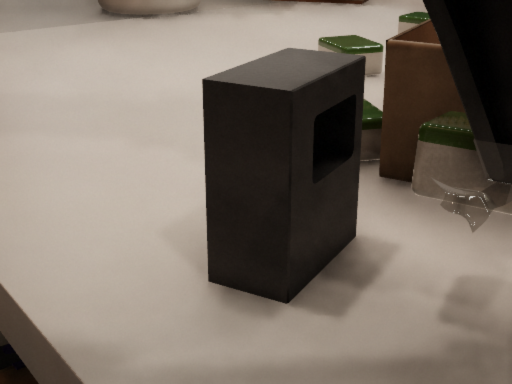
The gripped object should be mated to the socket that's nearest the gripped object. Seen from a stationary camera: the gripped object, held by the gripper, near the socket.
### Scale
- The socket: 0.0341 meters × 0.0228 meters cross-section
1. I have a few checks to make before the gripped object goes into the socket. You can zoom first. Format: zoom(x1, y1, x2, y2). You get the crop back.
zoom(252, 20, 512, 280)
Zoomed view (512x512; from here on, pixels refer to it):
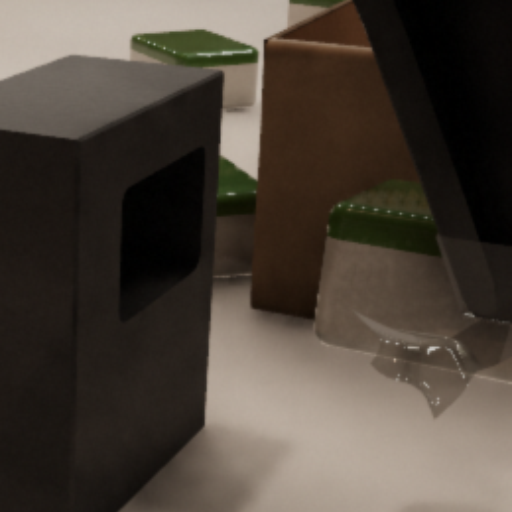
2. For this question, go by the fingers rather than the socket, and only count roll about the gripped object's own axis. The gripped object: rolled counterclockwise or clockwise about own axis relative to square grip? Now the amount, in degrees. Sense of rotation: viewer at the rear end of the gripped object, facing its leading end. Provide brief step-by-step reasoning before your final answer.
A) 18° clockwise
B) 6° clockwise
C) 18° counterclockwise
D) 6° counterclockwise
Across its leading end, its midline runs from [337, 321] to [356, 188]
Square in the fingers, that would run from [339, 319] to [354, 190]
So it's rolled about 6° clockwise
Answer: B
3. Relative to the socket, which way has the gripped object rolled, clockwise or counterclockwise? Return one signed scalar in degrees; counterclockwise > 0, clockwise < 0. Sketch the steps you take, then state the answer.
Across its leading end, its midline runs from [337, 321] to [356, 188]
Matched to the socket, that would run from [339, 319] to [354, 190]
So it's rolled about 7° clockwise
Answer: -7
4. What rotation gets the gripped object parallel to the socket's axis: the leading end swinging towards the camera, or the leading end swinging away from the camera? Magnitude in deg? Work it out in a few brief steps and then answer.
If it were straight, the gripped object would be seen about 75° from end-on
It's seen about 76° from end-on
Its rear end leans 76 - 75 = 1° away from the camera, so its leading end points towards the camera
Answer: Away, 1°
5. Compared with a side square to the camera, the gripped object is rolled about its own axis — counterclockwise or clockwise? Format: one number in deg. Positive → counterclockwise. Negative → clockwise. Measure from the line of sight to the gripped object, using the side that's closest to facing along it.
12
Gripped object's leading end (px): [346, 255]
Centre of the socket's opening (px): [164, 231]
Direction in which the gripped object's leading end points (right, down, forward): [-0.88, -0.20, 0.44]
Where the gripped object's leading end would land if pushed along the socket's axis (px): [160, 225]
